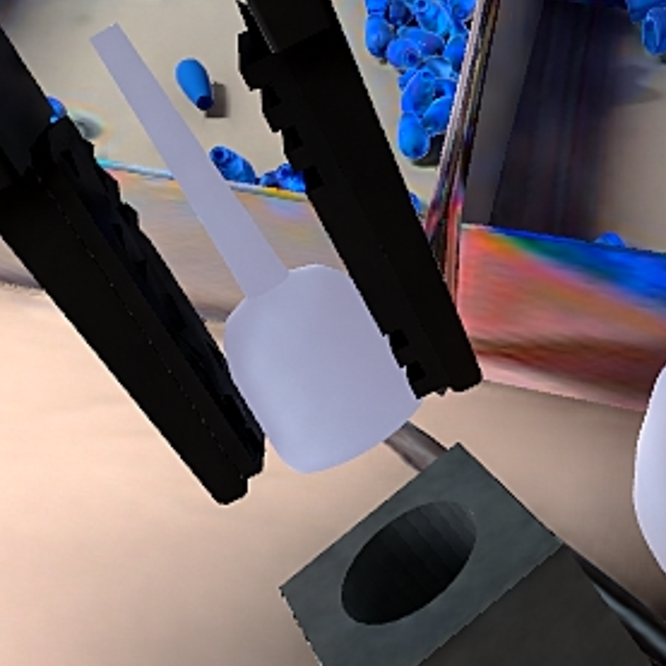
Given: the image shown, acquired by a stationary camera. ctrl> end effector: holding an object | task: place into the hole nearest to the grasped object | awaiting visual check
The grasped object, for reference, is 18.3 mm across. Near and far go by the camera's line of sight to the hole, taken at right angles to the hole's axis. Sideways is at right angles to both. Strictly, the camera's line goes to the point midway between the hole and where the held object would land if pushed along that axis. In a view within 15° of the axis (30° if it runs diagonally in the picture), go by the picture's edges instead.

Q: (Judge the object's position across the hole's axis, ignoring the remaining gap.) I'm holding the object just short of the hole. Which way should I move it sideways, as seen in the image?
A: Left.
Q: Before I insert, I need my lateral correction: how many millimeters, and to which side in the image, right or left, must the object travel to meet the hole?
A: 5.6 mm, left
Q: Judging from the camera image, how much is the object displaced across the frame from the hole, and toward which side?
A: 5.6 mm toward the right
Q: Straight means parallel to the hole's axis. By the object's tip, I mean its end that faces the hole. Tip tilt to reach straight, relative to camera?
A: 7° away from the camera.
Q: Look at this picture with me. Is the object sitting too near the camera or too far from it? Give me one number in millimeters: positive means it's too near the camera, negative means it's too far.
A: -1.1 mm
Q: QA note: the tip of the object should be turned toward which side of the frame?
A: Right
